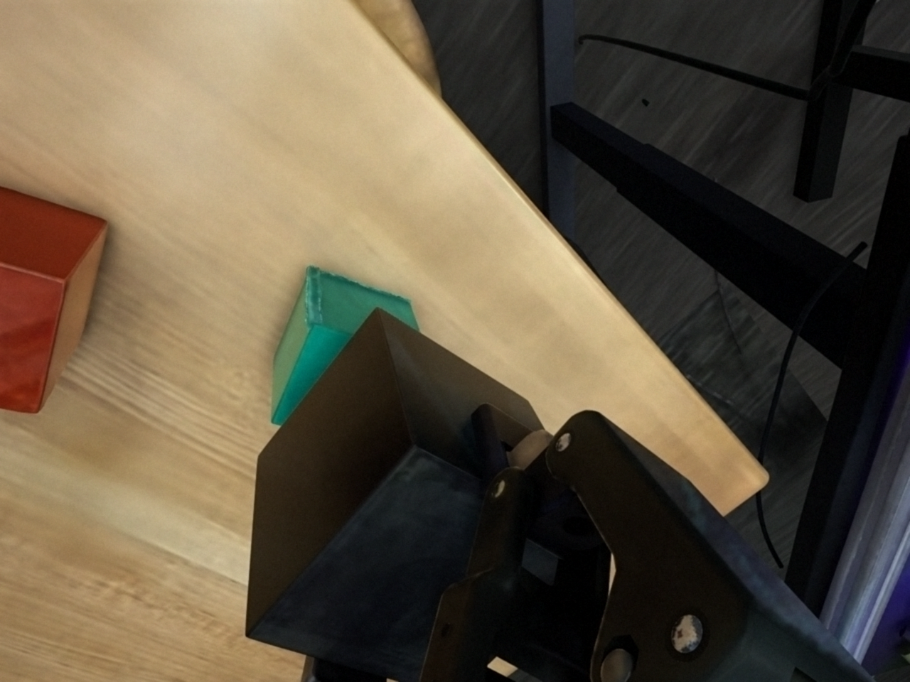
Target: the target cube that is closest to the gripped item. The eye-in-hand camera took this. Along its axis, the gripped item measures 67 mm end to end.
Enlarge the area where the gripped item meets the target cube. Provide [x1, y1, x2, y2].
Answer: [170, 212, 640, 682]
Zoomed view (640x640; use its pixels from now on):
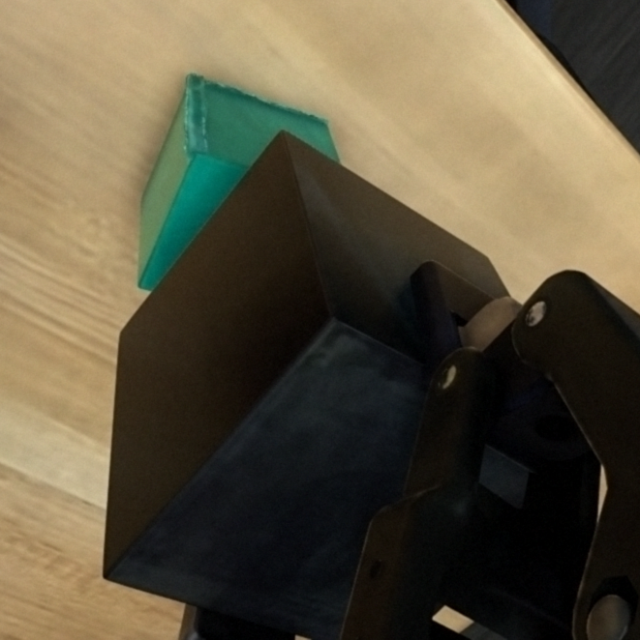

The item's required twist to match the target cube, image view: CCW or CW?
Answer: CCW

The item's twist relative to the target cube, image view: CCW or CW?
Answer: CW

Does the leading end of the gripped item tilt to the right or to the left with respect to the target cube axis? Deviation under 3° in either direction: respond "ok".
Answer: ok

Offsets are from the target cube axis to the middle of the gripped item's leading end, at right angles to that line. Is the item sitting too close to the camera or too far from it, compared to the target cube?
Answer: Too far

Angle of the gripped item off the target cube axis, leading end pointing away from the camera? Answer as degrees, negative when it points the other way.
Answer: 1

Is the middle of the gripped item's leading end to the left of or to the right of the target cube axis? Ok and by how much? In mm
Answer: 14 mm right

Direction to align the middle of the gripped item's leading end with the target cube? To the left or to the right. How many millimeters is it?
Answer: 14 mm left

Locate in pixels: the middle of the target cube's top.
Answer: [243, 243]

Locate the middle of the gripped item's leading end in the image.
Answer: [309, 293]

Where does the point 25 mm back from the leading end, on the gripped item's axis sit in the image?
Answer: [325, 360]

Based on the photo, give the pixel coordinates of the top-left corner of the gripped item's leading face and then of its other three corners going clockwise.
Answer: [281, 126], [489, 256], [332, 426], [117, 332]

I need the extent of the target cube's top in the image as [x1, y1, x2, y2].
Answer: [130, 148, 356, 325]

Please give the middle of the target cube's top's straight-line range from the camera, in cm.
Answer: 22.8 cm

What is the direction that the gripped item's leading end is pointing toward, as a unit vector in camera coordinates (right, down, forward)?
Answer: [-0.22, -0.48, 0.85]

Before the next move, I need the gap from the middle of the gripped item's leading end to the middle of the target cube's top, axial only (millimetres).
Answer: 21

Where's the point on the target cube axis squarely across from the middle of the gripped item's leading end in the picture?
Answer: [250, 292]

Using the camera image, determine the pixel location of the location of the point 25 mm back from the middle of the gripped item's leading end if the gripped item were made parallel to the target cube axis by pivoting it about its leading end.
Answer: [326, 362]

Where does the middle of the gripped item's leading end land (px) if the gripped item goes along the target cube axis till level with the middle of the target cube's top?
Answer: [298, 245]

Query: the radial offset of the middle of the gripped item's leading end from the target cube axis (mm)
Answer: 15
